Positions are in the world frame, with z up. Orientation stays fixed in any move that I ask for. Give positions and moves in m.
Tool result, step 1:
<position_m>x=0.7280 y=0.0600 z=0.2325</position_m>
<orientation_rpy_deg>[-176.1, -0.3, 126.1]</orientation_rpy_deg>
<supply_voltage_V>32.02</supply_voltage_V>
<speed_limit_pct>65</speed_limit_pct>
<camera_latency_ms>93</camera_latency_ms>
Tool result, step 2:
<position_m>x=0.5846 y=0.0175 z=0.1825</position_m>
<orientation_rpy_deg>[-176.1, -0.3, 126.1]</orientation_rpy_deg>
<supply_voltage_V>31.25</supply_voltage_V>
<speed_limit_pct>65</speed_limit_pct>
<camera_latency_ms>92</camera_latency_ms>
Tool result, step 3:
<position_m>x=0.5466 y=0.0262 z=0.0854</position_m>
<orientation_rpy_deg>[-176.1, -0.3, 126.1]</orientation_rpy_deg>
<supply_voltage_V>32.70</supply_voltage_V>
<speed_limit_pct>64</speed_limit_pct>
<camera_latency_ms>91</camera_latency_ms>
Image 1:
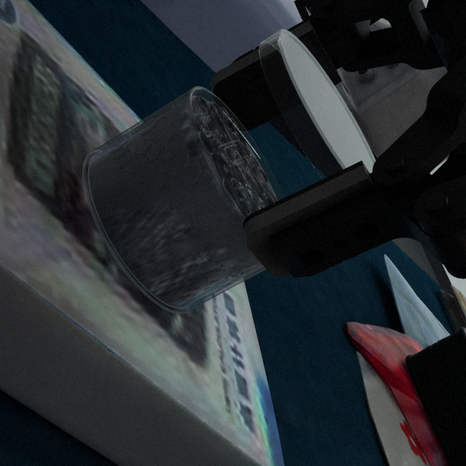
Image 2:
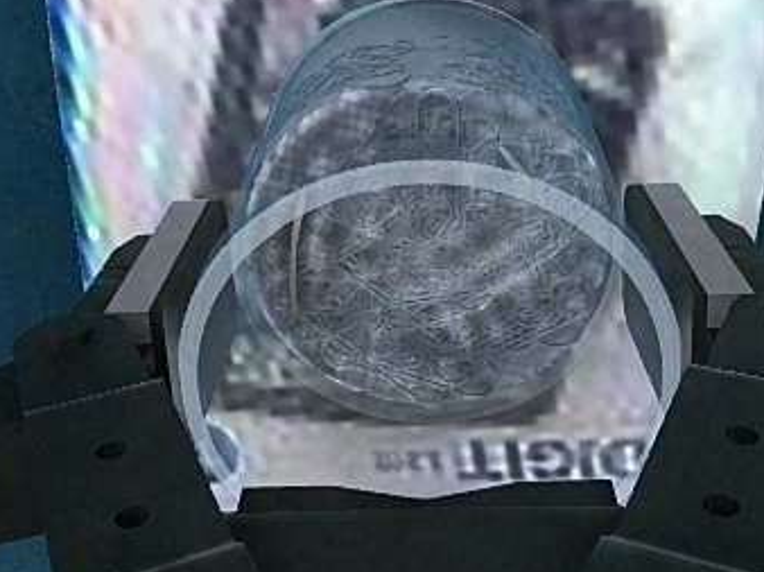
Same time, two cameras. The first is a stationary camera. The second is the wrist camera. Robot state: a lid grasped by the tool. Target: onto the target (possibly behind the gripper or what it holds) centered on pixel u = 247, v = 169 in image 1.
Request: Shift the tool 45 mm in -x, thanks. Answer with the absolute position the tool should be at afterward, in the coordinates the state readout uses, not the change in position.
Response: x=0.5016 y=0.0262 z=0.0854
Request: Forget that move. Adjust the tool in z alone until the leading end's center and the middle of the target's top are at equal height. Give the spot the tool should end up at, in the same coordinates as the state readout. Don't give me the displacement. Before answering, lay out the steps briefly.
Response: Now at x=0.5466 y=0.0262 z=0.0854
Move by x=0.0000 y=0.0000 z=-0.0237
x: 0.5466 + 0.0000 = 0.5466
y: 0.0262 + 0.0000 = 0.0262
z: 0.0854 - 0.0237 = 0.0617
Answer: x=0.5466 y=0.0262 z=0.0617
